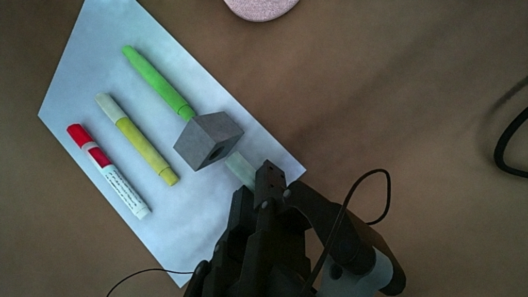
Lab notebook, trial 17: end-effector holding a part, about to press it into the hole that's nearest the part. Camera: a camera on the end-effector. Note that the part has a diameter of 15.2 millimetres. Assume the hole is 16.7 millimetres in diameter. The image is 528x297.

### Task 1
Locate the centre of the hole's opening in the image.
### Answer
(216, 153)
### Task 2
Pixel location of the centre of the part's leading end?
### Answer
(230, 157)
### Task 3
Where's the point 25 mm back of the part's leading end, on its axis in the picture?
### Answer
(250, 178)
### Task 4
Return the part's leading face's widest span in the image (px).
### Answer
18 px
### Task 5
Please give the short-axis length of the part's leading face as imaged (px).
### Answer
3 px
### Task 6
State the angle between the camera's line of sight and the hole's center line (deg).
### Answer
75°
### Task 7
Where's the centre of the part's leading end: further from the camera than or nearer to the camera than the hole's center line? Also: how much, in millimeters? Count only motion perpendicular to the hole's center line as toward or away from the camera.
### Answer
Can't tell exactly from this view: probably between 4.0 mm further and 18.0 mm further. I'd look again from closer, or from another side.
